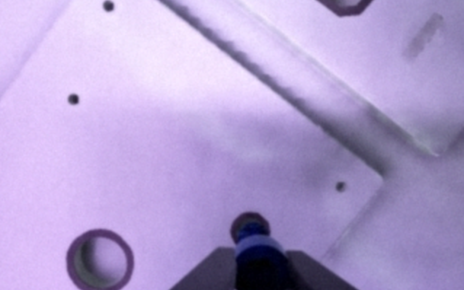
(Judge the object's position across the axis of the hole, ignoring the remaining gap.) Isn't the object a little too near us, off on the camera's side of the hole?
Yes
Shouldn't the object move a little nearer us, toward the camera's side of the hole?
No
